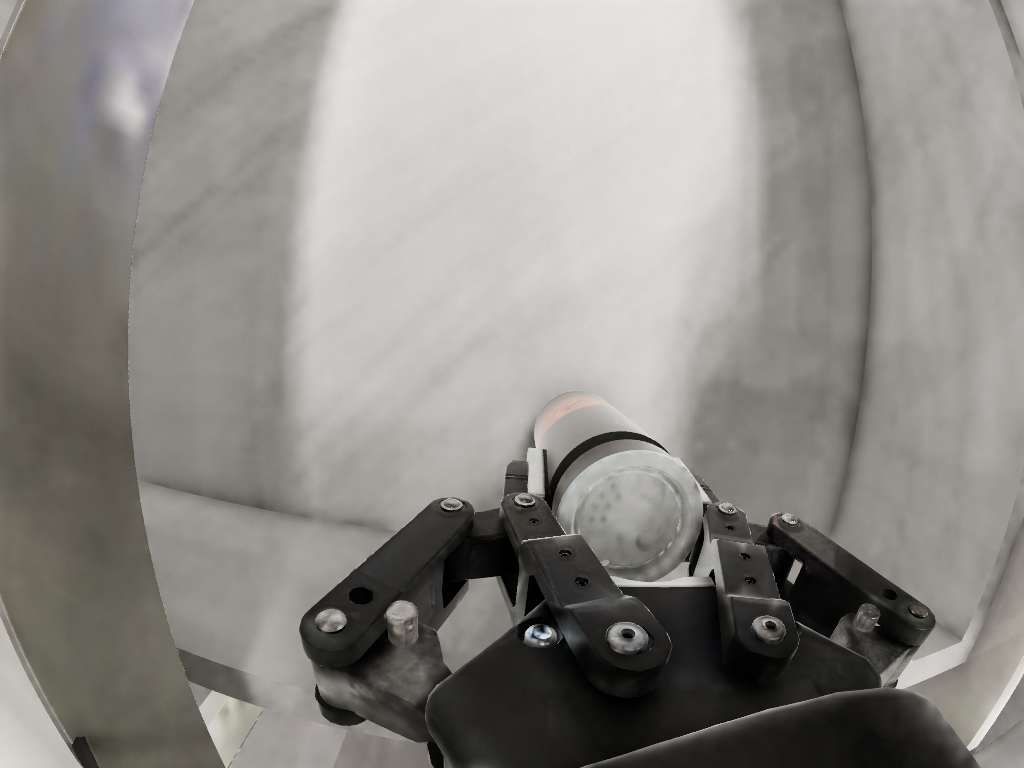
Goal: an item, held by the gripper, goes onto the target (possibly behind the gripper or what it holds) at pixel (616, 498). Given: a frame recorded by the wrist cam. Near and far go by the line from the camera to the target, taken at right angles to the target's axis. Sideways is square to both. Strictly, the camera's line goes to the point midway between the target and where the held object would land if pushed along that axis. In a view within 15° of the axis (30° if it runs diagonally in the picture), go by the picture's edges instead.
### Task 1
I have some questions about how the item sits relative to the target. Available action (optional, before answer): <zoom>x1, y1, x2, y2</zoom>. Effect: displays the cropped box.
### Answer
<zoom>450, 360, 710, 620</zoom>
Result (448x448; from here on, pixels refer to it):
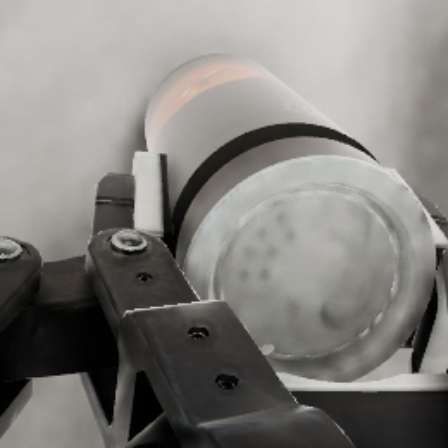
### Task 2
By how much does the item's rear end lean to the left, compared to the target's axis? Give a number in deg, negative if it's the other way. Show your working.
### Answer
Leading end at [296, 253]
10 mm back along its center line: [309, 277]
If it were straight, that would be at [310, 277]
The difference has a component of 0.5 px to the left
At about 6.46 px/mm, that's 0.5 / 6.46 = 0.1 mm
Its rear end leans asin(0.1 / 10) = 1° that way, so its leading end points to the right
=> 1
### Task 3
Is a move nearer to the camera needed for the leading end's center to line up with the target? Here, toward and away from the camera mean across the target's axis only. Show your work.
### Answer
Leading end at [296, 253], target at [287, 237]
Gap along the axis ≈ 2.9 mm
Pushed straight on, it lands at [292, 247]
Its miss has a component of 10.9 px further from the camera
Scale that way ≈ 5.25 px/mm
Offset = 10.9 / 5.25 = 2.1 mm
=> Yes
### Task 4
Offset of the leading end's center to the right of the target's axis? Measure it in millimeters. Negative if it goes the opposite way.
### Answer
0.1
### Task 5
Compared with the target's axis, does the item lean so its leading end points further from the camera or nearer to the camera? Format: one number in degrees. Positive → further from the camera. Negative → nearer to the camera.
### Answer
1
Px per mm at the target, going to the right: 5.9
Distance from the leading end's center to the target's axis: 2.1 mm
